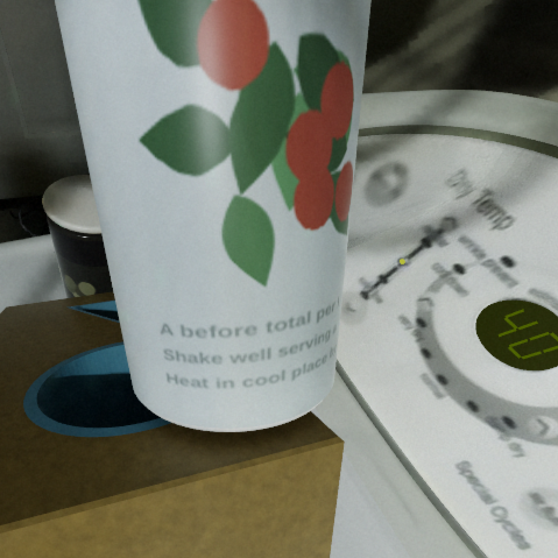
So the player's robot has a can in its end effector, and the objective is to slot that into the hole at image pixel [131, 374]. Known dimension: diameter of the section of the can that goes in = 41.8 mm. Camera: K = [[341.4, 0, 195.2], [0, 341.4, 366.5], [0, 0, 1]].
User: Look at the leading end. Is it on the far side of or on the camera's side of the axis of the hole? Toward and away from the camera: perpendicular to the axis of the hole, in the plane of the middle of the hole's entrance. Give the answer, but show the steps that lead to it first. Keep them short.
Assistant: Leading end at [230, 377], hole at [131, 374]
Gap along the axis ≈ 1.9 mm
Pushed straight in, it lands at [230, 385]
Its miss has a component of 22.5 px towards the camera
Scale that way ≈ 2.0 px/mm
Offset = 22.5 / 2.0 = 11.2 mm
=> camera's side
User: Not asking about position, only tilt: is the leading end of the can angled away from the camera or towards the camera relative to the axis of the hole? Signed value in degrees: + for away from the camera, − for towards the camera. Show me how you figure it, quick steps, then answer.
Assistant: If it were straight, the can would be seen about 62° from end-on
It's seen about 62° from end-on
Its rear end leans 62 - 62 = 0°
=> 0
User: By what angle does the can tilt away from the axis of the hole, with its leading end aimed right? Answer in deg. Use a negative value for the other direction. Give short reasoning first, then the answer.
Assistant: Leading end at [230, 377]
50 mm back along its center line: [218, 83]
If it were straight, that would be at [216, 85]
The difference has a component of 2.0 px right
At about 6.57 px/mm, that's 2.0 / 6.57 = 0.3 mm
Its rear end leans asin(0.3 / 50) = 0° that way
=> 0
